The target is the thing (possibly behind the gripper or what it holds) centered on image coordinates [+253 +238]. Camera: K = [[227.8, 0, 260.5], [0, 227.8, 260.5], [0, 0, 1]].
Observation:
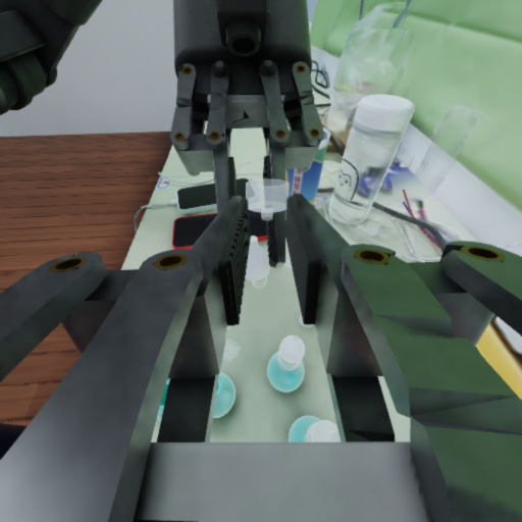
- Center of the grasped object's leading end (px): (267, 218)
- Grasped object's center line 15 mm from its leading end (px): (267, 186)
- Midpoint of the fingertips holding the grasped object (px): (267, 218)
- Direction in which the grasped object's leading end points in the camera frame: [0.00, 0.87, 0.49]
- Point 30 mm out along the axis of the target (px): (251, 190)
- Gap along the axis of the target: 15.2 mm
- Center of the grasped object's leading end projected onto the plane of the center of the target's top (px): (266, 241)
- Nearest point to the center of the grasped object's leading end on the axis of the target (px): (252, 216)
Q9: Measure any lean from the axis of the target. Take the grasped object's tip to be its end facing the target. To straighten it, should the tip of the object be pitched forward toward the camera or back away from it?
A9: The tip should be pitched back away from the camera.
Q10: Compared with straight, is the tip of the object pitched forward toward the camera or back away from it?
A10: The tip is pitched forward toward the camera.
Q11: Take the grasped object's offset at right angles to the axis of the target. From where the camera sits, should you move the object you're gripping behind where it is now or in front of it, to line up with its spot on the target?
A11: Behind
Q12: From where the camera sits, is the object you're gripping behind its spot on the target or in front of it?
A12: In front
